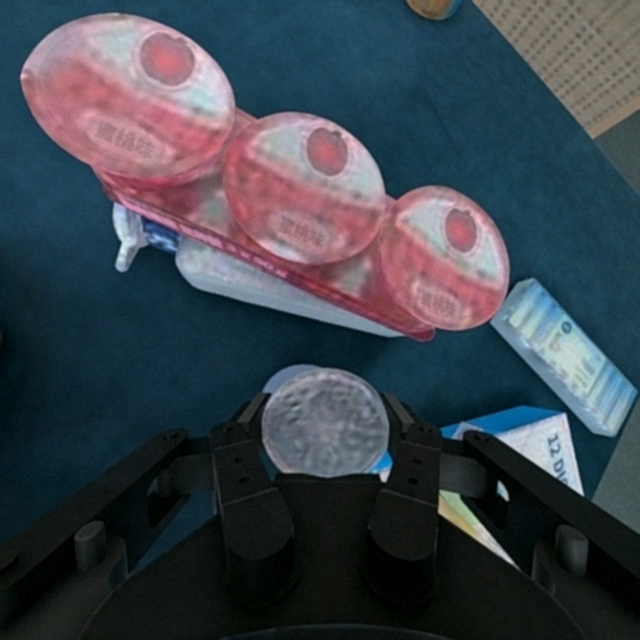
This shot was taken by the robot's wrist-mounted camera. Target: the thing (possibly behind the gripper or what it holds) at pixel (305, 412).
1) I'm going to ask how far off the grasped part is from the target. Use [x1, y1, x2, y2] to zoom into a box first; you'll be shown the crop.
[190, 330, 400, 540]
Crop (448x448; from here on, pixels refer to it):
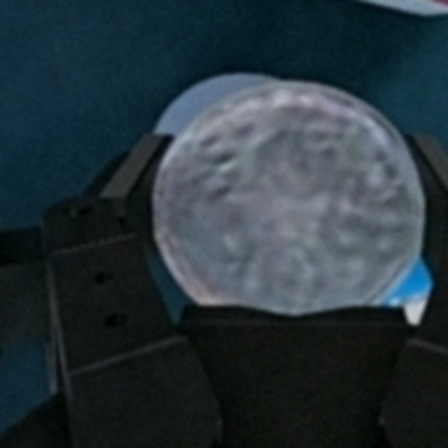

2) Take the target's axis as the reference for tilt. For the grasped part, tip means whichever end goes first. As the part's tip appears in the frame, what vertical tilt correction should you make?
Tip tilted down

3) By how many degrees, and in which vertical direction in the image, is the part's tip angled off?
20.4° up

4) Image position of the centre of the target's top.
(247, 175)

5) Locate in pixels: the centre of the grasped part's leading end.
(287, 203)

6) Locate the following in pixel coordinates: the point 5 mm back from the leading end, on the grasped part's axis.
(287, 216)

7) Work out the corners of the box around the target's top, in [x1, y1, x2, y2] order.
[143, 75, 340, 282]

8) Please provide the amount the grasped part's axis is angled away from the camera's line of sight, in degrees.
33.8 deg

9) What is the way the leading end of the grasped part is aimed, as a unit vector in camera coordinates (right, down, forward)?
[0.00, -0.21, 0.98]

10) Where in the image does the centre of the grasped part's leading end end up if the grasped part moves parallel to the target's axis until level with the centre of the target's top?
(255, 172)

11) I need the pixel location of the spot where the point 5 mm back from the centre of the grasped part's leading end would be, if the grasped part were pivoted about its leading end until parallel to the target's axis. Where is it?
(293, 208)
